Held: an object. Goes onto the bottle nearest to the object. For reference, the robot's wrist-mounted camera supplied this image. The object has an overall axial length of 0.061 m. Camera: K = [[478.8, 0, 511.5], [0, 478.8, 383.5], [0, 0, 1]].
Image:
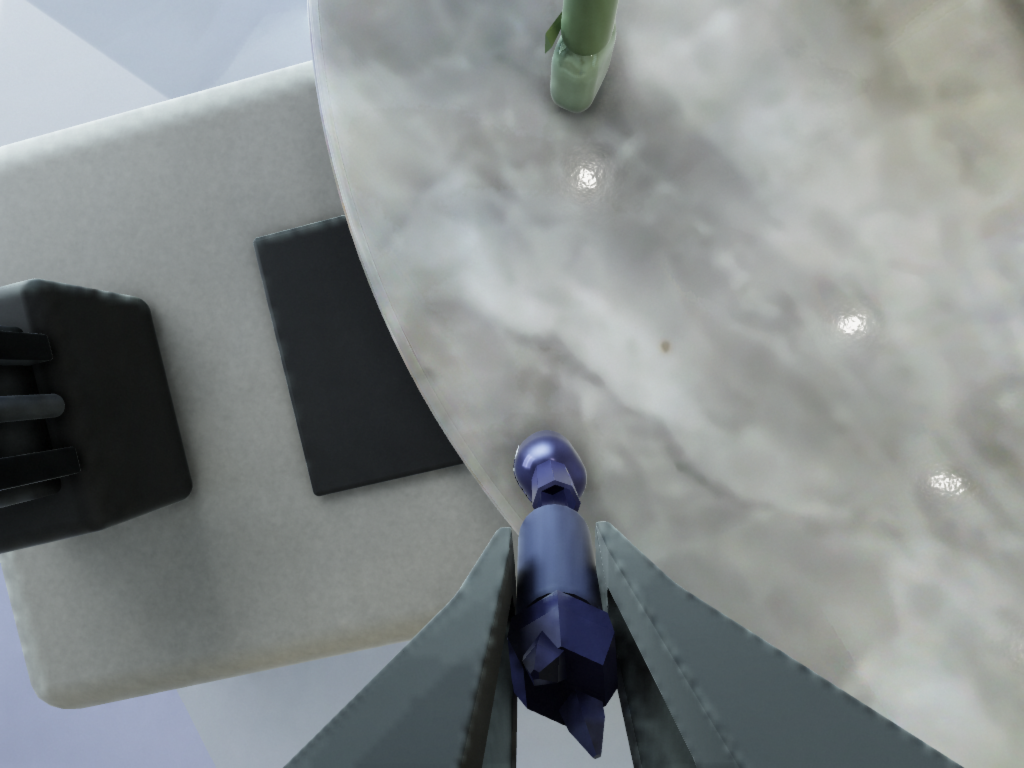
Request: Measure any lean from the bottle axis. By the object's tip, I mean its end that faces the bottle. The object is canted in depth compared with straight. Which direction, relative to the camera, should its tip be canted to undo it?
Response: Away from the camera
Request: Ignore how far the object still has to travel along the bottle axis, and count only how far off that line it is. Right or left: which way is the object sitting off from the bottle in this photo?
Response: left
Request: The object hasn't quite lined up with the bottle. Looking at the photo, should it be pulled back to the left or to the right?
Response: It should be pulled back to the right.
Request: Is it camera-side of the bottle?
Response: No.
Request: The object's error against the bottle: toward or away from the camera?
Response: Away
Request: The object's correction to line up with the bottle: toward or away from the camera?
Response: Toward
